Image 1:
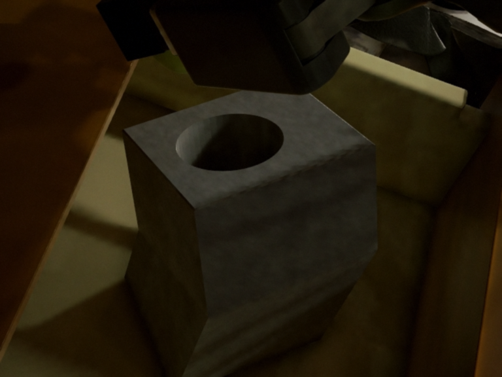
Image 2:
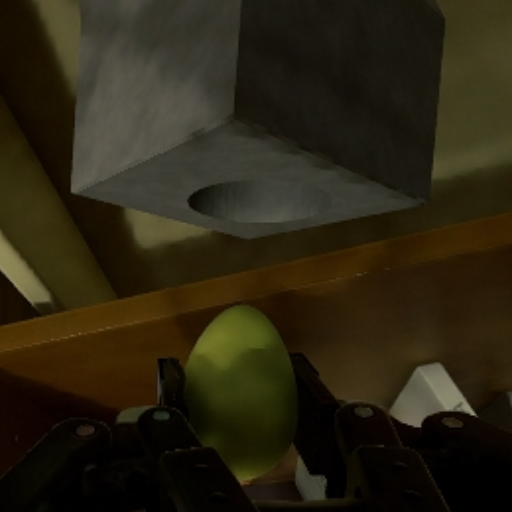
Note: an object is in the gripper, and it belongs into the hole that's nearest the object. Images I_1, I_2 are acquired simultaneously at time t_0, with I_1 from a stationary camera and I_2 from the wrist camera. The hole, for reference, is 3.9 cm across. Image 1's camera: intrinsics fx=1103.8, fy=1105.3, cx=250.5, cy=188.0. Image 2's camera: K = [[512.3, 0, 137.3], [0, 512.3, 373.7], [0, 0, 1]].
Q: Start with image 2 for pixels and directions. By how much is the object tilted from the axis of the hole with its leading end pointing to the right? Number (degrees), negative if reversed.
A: -1
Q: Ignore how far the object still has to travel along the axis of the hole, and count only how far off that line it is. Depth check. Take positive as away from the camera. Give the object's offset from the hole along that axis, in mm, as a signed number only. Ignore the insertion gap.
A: +14
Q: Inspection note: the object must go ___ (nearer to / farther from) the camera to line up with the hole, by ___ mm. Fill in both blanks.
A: Nearer to, 14 mm
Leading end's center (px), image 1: (185, 71)
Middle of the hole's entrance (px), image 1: (229, 141)
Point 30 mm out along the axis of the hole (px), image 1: (221, 67)
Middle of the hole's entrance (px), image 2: (258, 204)
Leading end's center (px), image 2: (243, 304)
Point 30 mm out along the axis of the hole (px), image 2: (250, 312)
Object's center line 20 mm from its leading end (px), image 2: (238, 369)
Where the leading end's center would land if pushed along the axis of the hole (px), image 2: (249, 218)
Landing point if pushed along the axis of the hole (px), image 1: (193, 135)
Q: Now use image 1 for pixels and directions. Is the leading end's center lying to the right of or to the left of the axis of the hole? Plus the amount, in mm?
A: Left, 13 mm
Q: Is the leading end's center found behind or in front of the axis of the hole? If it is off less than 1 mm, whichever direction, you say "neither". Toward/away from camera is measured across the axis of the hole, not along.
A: Behind
